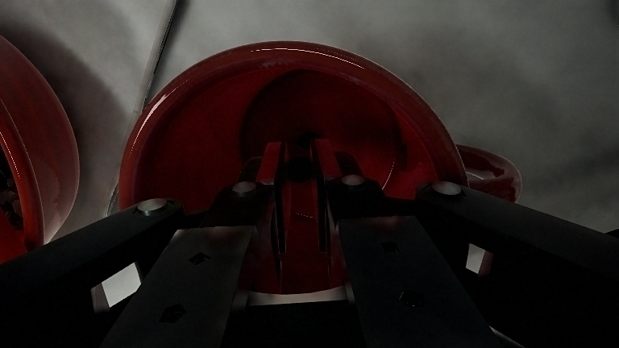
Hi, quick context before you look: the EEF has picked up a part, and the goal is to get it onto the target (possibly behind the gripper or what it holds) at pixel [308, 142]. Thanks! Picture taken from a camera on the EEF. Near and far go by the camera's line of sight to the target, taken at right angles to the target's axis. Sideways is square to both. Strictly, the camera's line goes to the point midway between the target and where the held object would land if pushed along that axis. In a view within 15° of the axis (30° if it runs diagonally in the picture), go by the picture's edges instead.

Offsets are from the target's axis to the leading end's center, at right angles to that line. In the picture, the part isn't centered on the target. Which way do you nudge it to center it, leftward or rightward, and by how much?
Leftward, 2.2 mm
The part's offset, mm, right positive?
2.2 mm
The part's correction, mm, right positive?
-2.2 mm
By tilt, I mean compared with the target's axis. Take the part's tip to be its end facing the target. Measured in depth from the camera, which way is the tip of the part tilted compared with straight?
Away from the camera
